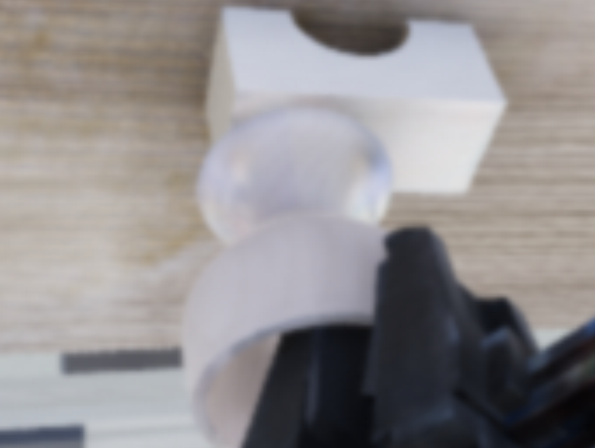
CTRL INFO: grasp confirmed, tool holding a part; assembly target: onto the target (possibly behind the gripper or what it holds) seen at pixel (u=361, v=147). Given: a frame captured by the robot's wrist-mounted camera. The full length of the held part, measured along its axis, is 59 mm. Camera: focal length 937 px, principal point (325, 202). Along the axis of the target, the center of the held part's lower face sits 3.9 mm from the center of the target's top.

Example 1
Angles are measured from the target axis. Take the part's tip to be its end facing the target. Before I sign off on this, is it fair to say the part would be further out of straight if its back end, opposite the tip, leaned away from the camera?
No
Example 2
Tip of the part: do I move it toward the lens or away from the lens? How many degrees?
Toward the lens, 5.5°
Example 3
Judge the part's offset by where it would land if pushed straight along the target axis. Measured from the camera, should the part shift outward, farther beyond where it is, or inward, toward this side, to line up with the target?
Inward
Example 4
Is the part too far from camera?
Yes
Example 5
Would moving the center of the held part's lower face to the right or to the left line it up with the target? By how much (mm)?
16.1 mm right
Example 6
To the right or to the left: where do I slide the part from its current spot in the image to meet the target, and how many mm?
To the right, 16.1 mm
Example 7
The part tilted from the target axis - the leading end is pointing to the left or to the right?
right
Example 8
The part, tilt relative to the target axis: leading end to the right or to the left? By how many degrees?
2.5 deg right
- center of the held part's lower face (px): (295, 181)
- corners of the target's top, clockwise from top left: (235, 89), (508, 102), (466, 195), (216, 190)
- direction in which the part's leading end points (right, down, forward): [-0.11, -0.68, 0.72]
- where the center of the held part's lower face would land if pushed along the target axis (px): (292, 169)
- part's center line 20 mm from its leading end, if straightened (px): (310, 250)
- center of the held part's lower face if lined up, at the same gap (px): (364, 159)
